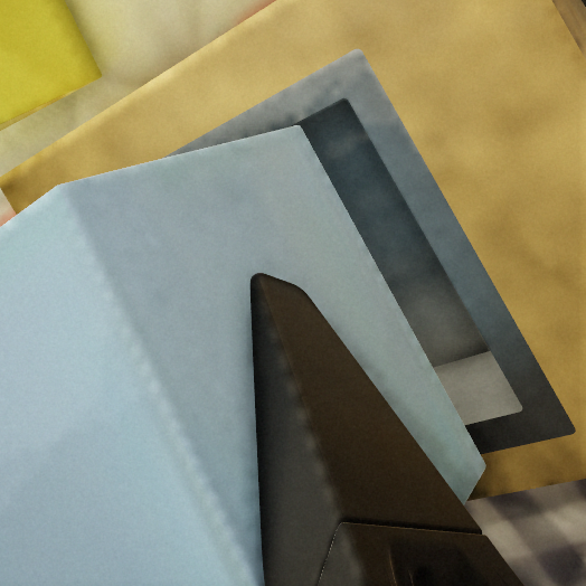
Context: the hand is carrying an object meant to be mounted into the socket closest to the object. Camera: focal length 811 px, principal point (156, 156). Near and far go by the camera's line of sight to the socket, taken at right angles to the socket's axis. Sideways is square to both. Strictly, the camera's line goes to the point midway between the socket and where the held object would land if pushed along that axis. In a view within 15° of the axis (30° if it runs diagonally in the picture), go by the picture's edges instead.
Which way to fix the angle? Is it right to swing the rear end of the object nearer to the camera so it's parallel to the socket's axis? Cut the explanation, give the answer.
No
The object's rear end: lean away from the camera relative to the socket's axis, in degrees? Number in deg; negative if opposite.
-4.8
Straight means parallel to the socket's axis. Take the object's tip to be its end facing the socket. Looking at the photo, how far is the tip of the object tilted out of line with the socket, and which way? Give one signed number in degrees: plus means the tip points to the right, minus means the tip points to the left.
12.4°
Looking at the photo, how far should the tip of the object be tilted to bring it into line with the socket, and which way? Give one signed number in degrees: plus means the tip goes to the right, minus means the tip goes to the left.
-12.4°
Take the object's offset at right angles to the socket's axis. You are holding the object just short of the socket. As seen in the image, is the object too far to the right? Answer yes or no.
No
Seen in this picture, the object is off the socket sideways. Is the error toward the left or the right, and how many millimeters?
Toward the left, 1 mm
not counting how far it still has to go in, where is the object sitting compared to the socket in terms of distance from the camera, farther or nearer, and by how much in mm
farther, 5 mm
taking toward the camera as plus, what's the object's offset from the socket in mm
-5 mm
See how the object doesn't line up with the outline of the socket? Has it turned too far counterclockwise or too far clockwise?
counterclockwise
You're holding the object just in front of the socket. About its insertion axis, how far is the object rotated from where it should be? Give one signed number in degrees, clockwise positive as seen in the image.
-4.9°
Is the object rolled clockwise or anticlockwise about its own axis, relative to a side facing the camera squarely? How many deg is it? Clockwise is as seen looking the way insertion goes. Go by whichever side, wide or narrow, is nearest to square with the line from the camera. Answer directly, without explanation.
6.9° clockwise
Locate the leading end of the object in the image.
(252, 351)
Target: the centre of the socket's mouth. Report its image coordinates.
(287, 311)
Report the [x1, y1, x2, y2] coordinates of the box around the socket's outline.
[90, 97, 529, 479]
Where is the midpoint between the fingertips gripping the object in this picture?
(128, 358)
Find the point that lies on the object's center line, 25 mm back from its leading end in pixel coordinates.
(175, 402)
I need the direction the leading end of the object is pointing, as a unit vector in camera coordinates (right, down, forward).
[0.58, -0.13, 0.80]
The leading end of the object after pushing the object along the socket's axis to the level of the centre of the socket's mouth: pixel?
(270, 325)
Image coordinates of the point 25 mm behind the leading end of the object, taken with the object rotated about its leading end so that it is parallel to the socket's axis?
(196, 434)
